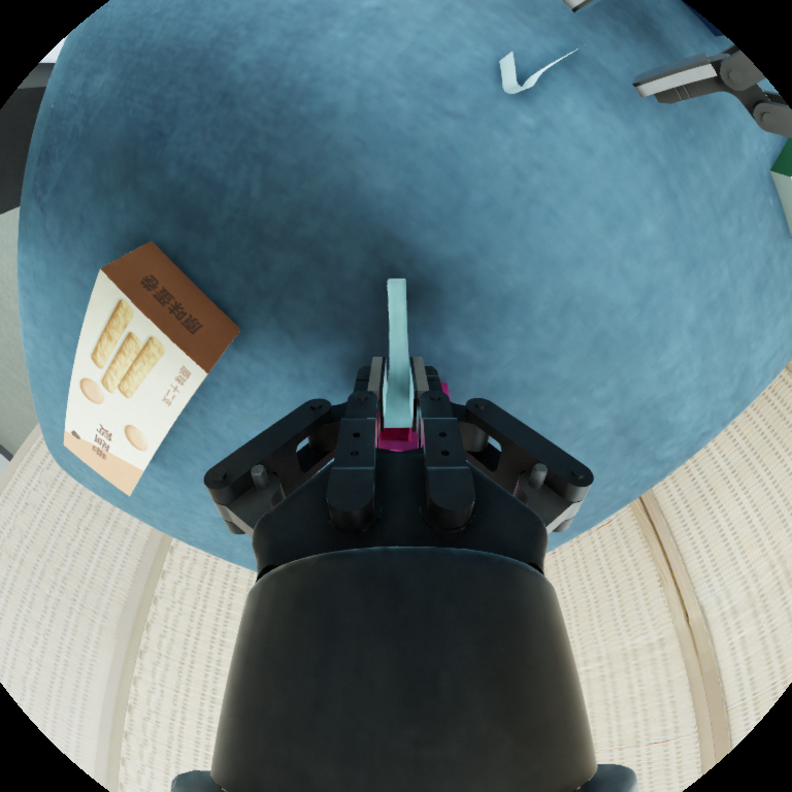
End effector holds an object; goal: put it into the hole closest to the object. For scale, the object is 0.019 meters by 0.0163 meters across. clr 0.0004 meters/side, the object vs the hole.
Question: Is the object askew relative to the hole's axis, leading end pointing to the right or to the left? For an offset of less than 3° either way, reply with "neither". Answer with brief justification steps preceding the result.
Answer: Leading end at (396, 419)
50 mm back along its center line: (394, 330)
If it were straight, that would be at (402, 341)
The difference has a component of 9.8 px to the left
At about 2.06 px/mm, that's 9.8 / 2.06 = 4.8 mm
Its back end leans asin(4.8 / 50) = 6° that way, so its leading end points to the right
Final answer: Right
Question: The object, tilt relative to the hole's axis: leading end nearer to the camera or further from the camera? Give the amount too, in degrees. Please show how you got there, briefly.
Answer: If it were straight, the object would be seen about 47° from end-on
It's seen about 63° from end-on
Its back end leans 63 - 47 = 16° further from the camera, so its leading end points nearer to the camera
Final answer: Nearer, 16°
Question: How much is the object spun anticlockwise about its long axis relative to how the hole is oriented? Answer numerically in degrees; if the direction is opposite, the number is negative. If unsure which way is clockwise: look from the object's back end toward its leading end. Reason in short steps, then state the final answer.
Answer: Across its leading end, its midline runs from (381, 419) to (410, 419)
Matched to the hole, that would run from (381, 419) to (410, 419)
So it's rolled about 0°
Final answer: 0
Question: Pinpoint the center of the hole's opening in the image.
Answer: (396, 427)
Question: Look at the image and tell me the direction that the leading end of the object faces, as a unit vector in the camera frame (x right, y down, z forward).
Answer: [0.02, 0.92, 0.39]
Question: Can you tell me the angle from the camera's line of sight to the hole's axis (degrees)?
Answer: 46°
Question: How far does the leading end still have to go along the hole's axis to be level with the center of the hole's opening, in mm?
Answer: 4.4 mm
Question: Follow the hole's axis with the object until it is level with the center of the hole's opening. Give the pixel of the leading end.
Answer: (395, 425)
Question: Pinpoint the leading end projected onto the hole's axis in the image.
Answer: (396, 422)
